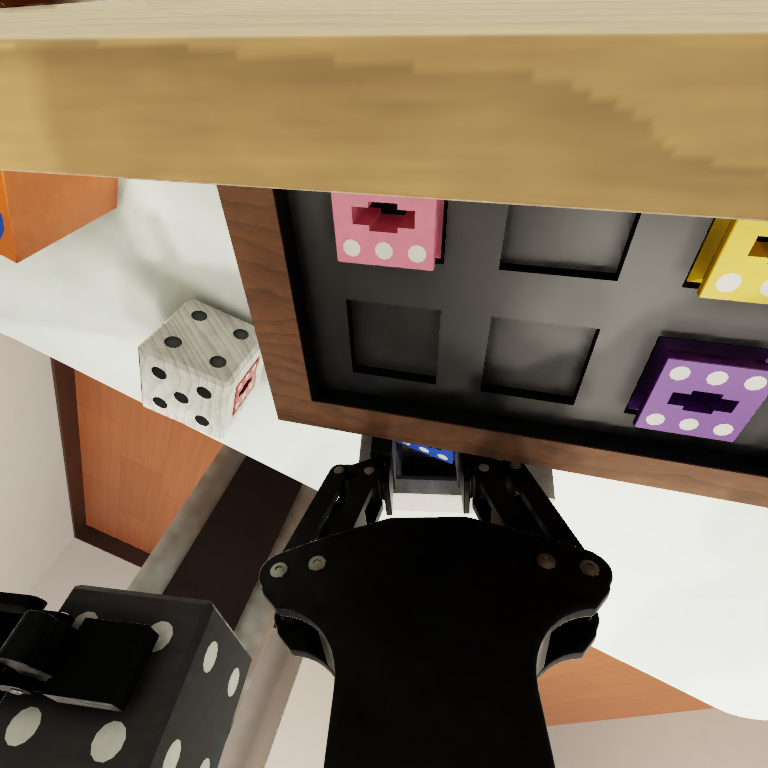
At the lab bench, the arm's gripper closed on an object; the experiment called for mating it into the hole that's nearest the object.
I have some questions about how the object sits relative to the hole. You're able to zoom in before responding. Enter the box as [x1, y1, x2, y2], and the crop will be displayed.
[370, 380, 490, 500]
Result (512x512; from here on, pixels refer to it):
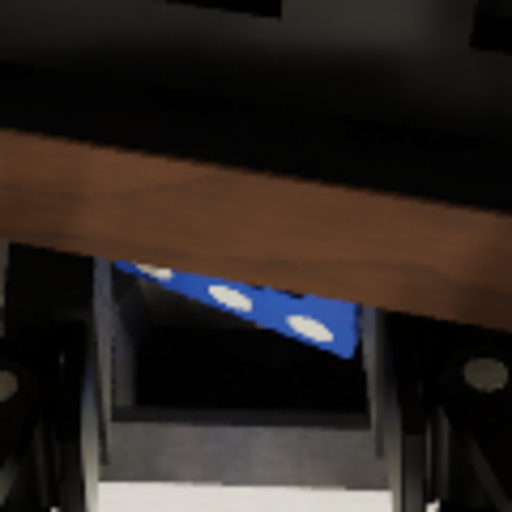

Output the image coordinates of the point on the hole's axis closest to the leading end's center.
(250, 333)

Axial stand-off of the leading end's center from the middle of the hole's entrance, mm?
3.5 mm

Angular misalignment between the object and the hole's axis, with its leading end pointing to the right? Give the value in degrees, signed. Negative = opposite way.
-4.0

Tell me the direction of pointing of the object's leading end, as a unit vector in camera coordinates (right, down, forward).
[0.09, 0.50, 0.86]

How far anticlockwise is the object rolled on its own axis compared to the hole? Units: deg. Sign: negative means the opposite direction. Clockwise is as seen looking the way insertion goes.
-20.3

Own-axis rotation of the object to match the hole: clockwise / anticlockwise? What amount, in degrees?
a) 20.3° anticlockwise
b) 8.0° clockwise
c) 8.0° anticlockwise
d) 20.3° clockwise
a

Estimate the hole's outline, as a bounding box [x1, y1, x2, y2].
[114, 279, 396, 413]

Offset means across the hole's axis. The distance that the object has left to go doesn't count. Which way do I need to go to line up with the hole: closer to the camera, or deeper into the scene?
Closer to the camera.

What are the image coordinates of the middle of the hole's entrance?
(253, 344)

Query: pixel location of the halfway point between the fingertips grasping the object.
(233, 244)

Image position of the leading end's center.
(250, 270)

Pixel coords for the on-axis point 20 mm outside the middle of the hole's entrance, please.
(237, 278)
